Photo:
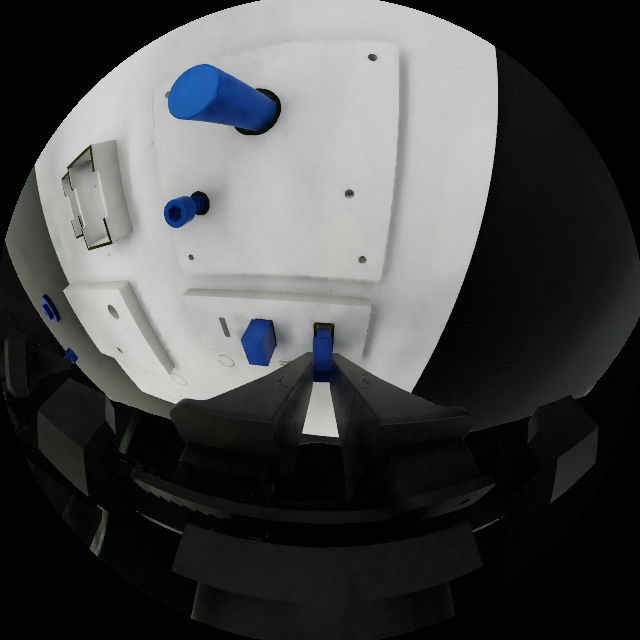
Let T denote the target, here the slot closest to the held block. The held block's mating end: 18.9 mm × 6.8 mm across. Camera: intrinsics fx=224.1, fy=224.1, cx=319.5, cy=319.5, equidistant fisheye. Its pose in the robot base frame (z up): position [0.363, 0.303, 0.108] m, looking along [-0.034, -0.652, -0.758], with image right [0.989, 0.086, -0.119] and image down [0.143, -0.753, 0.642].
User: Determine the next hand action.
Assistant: Tilt the held block's back end 5° left and 3° to the far side, pivoting on its leading end. Then guide it straight in.
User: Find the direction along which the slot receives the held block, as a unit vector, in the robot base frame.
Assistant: [0.00, 0.00, -1.00]
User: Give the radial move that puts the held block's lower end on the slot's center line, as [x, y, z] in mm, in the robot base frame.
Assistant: [0.4, -0.1, 0.0]
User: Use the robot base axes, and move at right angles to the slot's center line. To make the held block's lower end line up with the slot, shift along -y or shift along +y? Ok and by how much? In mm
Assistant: -y, 0.1 mm
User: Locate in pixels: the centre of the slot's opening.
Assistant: (323, 338)
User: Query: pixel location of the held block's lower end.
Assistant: (322, 340)
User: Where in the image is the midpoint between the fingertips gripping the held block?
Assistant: (324, 358)
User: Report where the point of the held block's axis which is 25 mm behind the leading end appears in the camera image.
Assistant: (321, 374)
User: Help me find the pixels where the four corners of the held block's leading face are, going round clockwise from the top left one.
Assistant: (317, 328), (329, 328), (327, 352), (316, 351)
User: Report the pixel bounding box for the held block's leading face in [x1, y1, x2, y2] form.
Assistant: [316, 328, 329, 352]
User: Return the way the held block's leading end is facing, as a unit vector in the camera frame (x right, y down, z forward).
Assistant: [0.02, -0.61, 0.79]
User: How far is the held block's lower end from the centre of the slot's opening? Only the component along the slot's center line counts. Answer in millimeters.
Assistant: 2.3 mm
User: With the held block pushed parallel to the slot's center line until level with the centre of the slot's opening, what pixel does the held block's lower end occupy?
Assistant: (323, 337)
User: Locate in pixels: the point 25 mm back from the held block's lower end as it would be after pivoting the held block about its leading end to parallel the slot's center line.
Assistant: (317, 375)
